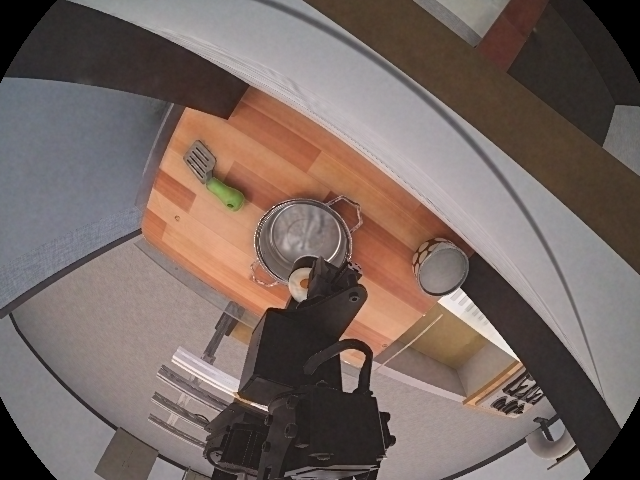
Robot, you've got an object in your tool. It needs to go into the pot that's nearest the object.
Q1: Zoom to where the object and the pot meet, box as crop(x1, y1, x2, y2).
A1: crop(190, 120, 440, 370)
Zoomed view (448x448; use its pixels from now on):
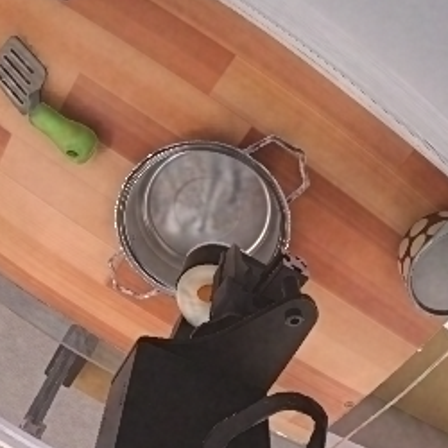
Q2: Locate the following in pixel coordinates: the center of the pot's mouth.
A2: (200, 228)
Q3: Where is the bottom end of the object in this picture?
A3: (222, 273)
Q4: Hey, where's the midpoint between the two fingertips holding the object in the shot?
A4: (222, 289)
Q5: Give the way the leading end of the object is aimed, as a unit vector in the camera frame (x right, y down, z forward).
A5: [0.07, -0.39, 0.92]
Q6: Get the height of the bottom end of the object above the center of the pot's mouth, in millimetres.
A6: 37.6 mm
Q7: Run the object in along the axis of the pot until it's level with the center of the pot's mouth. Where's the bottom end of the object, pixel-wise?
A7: (228, 239)
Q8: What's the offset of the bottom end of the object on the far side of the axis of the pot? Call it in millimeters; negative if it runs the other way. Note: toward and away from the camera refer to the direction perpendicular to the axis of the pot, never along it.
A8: 2.2
